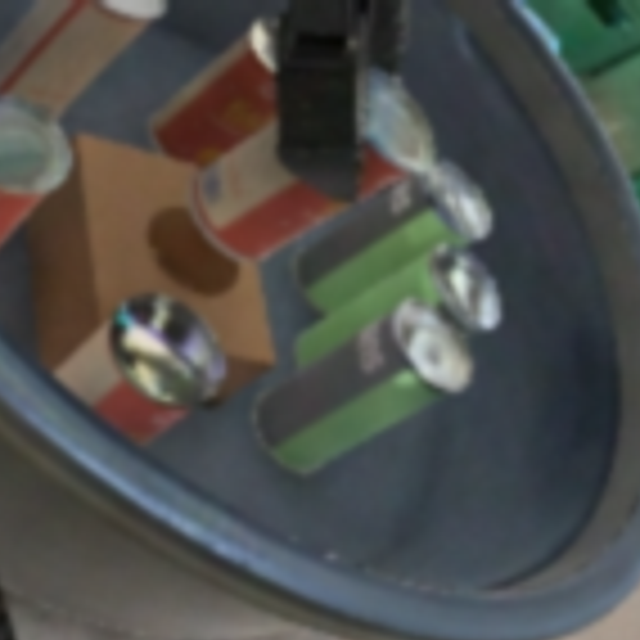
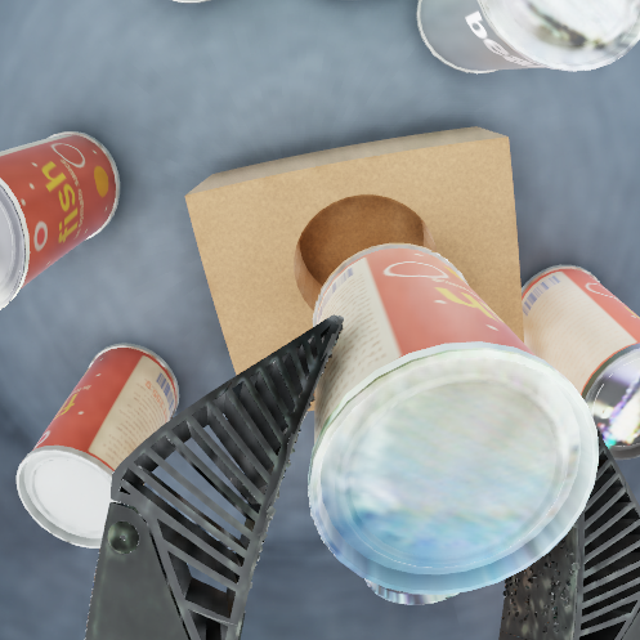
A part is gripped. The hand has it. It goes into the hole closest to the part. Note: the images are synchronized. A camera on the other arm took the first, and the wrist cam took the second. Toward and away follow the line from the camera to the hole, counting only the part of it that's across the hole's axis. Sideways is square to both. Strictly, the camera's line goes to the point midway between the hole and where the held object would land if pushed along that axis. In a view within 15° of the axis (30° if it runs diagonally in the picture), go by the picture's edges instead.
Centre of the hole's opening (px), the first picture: (193, 250)
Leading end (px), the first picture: (231, 215)
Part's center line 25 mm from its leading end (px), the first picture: (274, 187)
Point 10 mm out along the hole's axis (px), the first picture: (207, 239)
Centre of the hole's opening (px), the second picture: (366, 265)
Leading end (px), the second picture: (395, 323)
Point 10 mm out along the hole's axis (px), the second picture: (367, 274)
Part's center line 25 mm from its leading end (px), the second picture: (407, 353)
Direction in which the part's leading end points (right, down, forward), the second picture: [-0.17, -0.34, 0.92]
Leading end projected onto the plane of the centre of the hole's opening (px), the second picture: (385, 284)
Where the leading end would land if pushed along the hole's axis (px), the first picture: (180, 256)
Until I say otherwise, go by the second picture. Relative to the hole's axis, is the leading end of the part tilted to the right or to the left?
Left
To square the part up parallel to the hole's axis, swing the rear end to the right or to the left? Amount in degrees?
2° left
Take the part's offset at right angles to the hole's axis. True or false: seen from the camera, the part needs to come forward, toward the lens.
True
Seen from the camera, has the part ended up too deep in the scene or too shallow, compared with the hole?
Too deep
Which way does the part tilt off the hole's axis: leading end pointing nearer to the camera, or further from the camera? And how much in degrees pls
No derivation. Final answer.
5° further
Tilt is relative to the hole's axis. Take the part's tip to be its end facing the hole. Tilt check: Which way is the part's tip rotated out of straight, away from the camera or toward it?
The tip is rotated 5° away from the camera.
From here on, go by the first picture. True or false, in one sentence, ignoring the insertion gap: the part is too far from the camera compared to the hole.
False, it is not too far from the camera.
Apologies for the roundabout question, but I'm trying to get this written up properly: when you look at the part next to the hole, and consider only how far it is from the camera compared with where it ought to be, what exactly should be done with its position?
Move it farther from the camera
